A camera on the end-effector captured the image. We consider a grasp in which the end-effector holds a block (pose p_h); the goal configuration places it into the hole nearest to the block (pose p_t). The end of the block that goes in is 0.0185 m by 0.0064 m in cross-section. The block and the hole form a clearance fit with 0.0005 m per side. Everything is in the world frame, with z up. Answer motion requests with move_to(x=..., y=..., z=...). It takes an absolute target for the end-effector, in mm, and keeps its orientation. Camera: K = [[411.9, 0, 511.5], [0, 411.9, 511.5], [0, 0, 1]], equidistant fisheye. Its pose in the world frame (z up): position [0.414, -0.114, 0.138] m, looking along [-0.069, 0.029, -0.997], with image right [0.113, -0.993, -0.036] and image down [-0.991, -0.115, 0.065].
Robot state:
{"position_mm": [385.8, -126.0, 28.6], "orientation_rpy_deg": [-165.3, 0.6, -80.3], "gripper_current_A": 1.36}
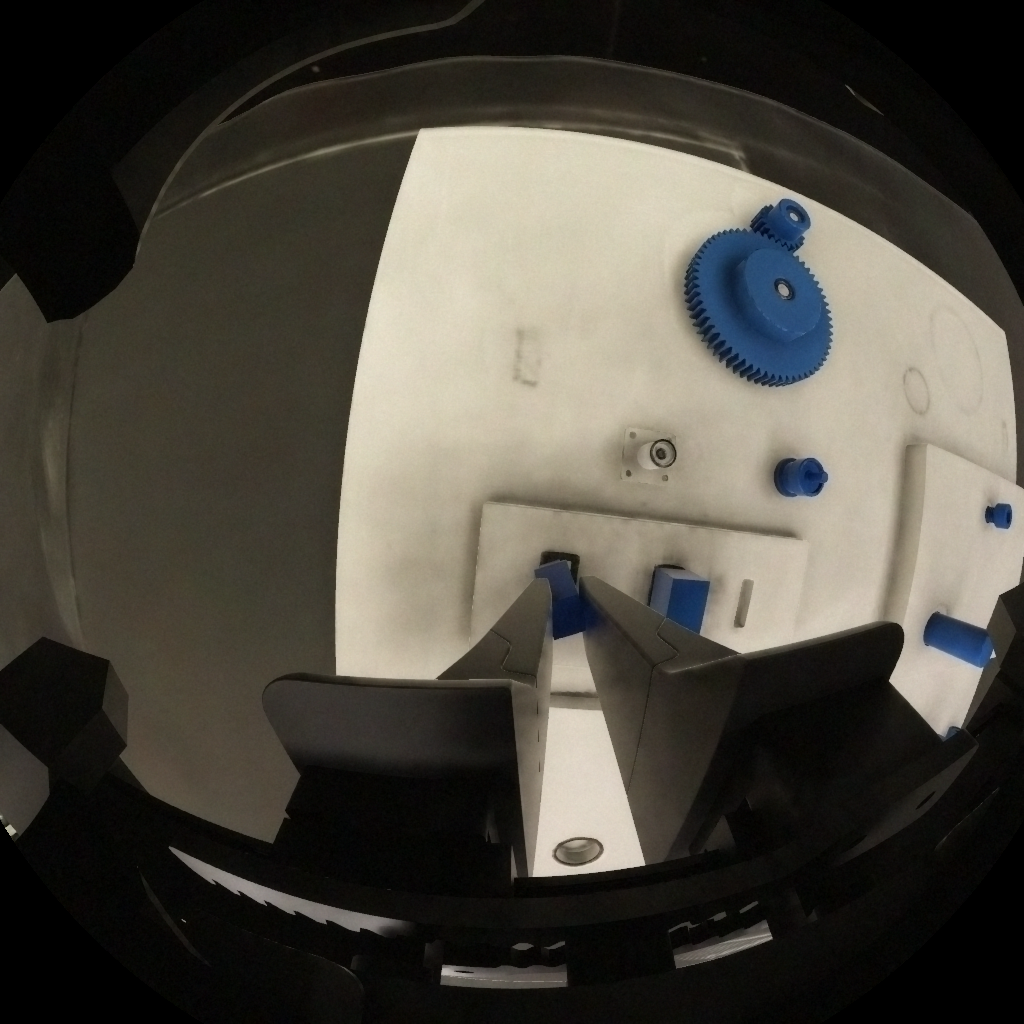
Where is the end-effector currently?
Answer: [385.8, -126.0, 28.6]
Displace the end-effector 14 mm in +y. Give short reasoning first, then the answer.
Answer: Now at [385.8, -126.0, 28.6]
Move by [0.0, 14.0, 0.0]
x: 385.8 + 0.0 = 385.8
y: -126.0 + 14.0 = -112.0
z: 28.6 + 0.0 = 28.6
So: move_to(x=385.8, y=-112.0, z=28.6)
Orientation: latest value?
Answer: [-165.3, 0.6, -80.3]
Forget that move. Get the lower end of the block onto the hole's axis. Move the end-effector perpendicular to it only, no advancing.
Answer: move_to(x=385.6, y=-125.4, z=28.6)
